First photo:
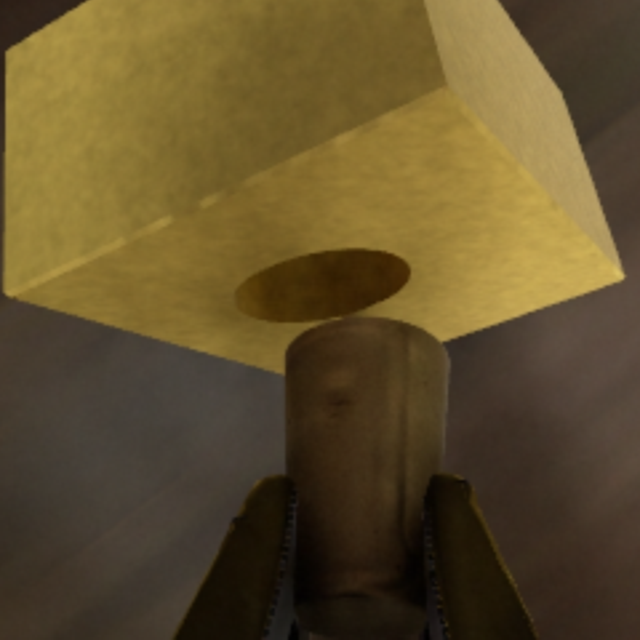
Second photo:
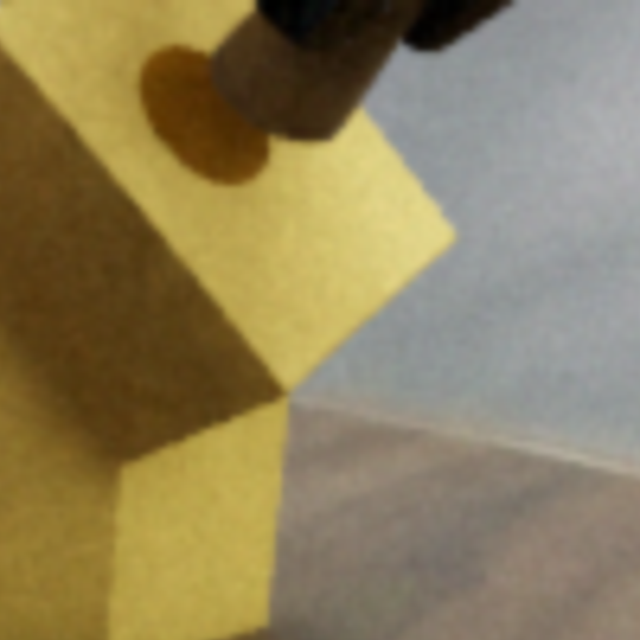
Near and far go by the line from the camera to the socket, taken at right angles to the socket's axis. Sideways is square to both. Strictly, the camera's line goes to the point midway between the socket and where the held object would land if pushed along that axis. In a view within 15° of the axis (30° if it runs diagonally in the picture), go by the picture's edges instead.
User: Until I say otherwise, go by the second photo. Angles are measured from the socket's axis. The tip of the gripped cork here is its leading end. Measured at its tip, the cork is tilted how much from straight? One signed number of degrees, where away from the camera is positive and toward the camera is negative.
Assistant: +5°
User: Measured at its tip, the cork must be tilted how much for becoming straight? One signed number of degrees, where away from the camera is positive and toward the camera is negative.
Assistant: -5°
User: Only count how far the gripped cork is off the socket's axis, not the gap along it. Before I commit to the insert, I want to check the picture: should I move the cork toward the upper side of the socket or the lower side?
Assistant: Move it toward the upper side in the picture.
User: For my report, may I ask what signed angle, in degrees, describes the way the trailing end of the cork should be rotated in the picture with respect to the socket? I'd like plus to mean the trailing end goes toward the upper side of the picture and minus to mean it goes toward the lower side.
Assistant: -18°
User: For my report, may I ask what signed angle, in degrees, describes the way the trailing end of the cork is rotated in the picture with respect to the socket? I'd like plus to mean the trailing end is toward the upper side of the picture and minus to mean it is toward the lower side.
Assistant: +18°
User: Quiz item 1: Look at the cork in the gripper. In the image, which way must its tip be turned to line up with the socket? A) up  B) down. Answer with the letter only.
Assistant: A
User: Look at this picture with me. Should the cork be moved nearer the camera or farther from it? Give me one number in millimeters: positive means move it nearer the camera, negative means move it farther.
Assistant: +4 mm
